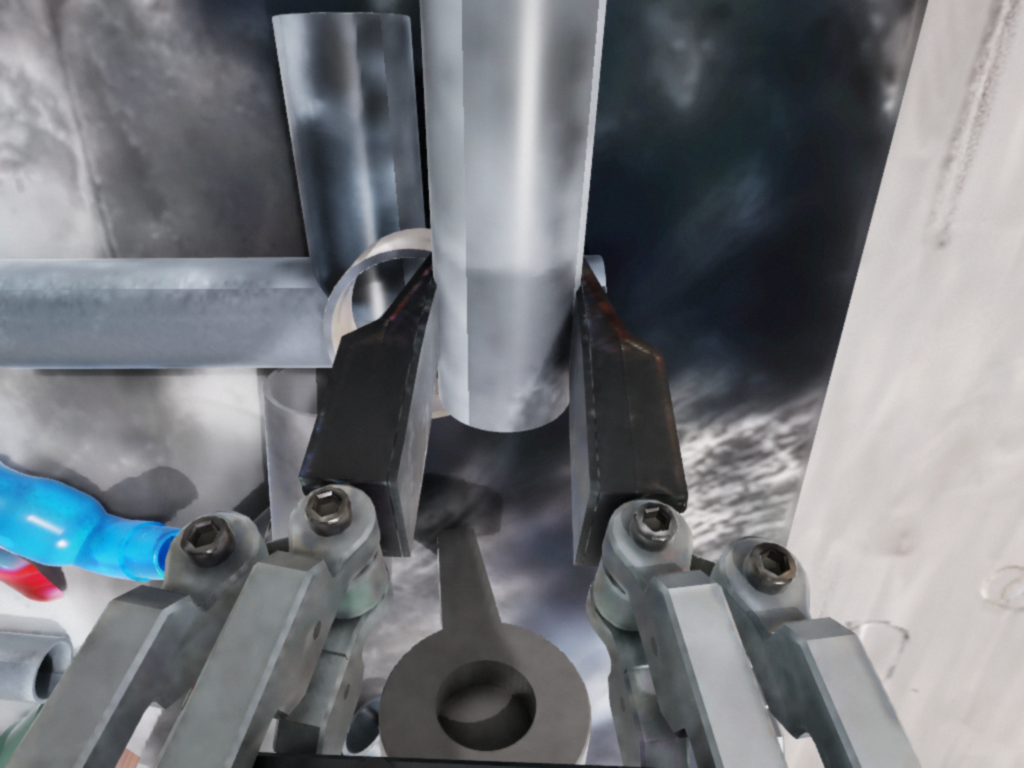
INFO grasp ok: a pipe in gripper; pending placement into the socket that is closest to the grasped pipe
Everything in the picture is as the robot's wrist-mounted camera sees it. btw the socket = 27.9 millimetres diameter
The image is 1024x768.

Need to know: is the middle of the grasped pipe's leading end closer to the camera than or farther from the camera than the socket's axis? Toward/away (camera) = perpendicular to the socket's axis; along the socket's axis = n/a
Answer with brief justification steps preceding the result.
Leading end at [504, 392], socket at [486, 702]
Gap along the axis ≈ 98.1 mm
Pushed straight in, it lands at [486, 708]
Its miss has a component of 5.9 px closer to the camera
Scale that way ≈ 3.27 px/mm
Offset = 5.9 / 3.27 = 1.8 mm
So: Closer
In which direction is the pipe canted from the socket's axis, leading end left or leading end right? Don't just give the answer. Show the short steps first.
Leading end at [504, 392]
50 mm back along its center line: [510, 138]
If it were straight, that would be at [519, 132]
The difference has a component of 8.8 px left
At about 6.04 px/mm, that's 8.8 / 6.04 = 1.5 mm
Its tail end leans asin(1.5 / 50) = 2° that way, so its leading end points right
So: Right
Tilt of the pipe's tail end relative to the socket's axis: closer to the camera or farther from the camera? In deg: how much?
7° closer
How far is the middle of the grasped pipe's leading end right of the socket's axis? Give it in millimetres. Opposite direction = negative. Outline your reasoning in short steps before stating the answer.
Leading end at [504, 392], socket at [486, 702]
Gap along the axis ≈ 98.1 mm
Pushed straight in, it lands at [486, 708]
Its miss has a component of 1.2 px right
Scale that way ≈ 3.63 px/mm
Offset = 1.2 / 3.63 = 0.3 mm
So: 0.3
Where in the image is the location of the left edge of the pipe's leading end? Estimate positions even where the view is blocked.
[439, 390]
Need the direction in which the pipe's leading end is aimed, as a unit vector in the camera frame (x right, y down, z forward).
[-0.02, 0.83, 0.56]
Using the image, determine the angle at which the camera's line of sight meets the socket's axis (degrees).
37
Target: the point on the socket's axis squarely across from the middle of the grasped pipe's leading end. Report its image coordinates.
[503, 388]
